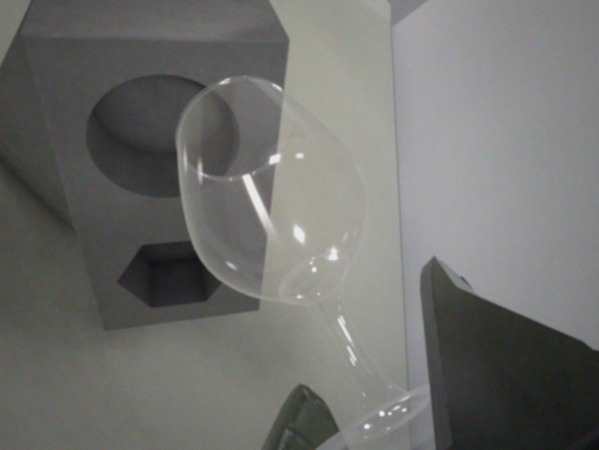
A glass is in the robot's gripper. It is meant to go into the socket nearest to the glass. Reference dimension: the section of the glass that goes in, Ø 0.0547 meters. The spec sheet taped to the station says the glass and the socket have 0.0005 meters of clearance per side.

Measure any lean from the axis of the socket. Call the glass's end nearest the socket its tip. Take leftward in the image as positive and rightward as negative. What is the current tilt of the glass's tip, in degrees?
9°
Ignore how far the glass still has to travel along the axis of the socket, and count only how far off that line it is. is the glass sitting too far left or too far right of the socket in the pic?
too far right
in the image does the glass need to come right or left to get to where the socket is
left
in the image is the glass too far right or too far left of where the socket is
too far right
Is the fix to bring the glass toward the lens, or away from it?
Away from the lens, 6.0 mm.
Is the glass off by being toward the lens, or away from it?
Toward the lens, 6.0 mm.
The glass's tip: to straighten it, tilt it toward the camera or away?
Away, by 3°.
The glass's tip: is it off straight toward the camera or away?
Toward, by 3°.
